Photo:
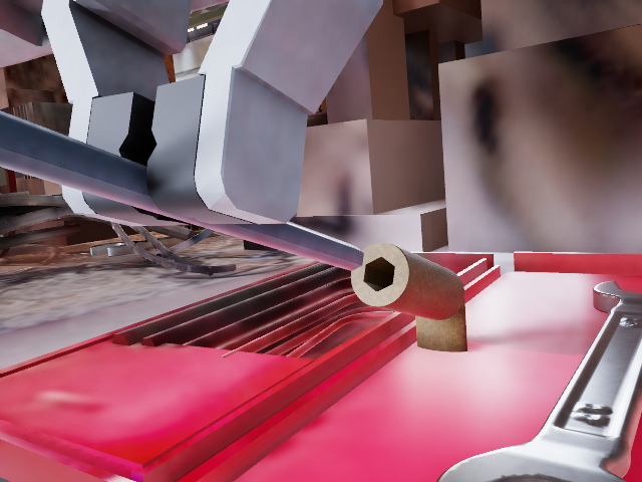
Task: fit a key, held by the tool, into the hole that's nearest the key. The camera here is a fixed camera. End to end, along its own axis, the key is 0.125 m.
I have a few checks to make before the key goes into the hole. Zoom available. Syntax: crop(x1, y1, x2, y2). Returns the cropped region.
crop(290, 190, 420, 320)
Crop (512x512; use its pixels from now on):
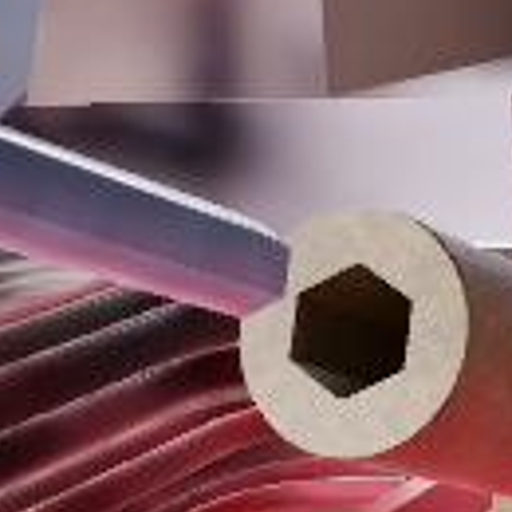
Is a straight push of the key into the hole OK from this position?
Not yet. Shift the key 1.7 mm down in the image. Then push it straight in.
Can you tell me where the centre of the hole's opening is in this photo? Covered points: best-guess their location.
x=349, y=330
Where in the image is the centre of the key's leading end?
x=250, y=269
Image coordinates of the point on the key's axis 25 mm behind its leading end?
x=26, y=193
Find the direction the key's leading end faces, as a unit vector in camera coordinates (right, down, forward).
[0.52, 0.19, 0.84]
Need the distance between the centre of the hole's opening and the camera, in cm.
14.6 cm
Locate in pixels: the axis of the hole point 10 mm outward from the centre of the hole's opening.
x=278, y=307
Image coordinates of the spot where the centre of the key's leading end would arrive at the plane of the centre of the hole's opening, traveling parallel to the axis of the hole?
x=350, y=304
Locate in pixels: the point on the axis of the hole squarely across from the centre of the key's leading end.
x=249, y=297
